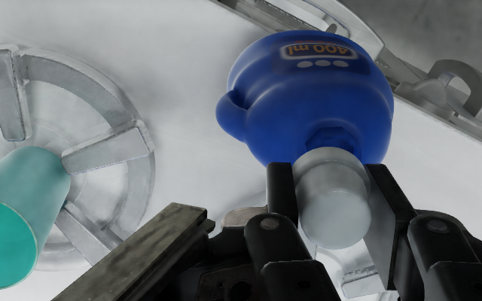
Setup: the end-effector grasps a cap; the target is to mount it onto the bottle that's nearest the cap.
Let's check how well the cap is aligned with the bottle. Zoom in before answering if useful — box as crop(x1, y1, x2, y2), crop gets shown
crop(260, 90, 430, 260)
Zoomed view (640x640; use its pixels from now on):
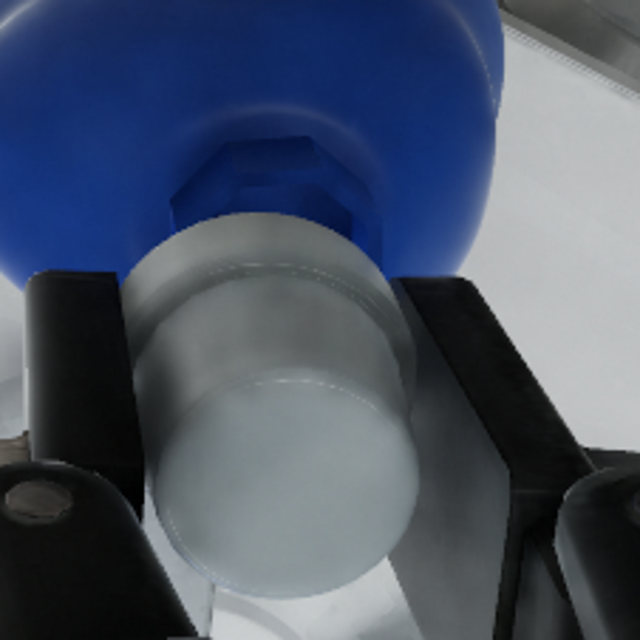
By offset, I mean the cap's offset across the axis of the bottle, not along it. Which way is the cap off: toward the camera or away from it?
Toward the camera, 2 mm.
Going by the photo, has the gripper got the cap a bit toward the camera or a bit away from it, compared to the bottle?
A bit toward the camera, 2 mm.
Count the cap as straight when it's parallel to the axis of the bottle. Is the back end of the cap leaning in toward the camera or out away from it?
toward
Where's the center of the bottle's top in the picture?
(281, 265)
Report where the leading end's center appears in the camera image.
(250, 351)
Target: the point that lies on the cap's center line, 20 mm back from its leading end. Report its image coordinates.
(279, 466)
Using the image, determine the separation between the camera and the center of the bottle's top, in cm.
19.1 cm
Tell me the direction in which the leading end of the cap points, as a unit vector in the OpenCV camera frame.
[0.04, -0.37, 0.93]
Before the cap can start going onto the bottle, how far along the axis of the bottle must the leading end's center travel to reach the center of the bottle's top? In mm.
18 mm
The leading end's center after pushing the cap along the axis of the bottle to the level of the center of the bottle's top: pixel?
(223, 260)
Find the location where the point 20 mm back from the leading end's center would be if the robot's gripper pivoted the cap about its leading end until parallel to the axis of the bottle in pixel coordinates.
(286, 472)
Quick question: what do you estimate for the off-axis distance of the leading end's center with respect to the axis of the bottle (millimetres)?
5 mm
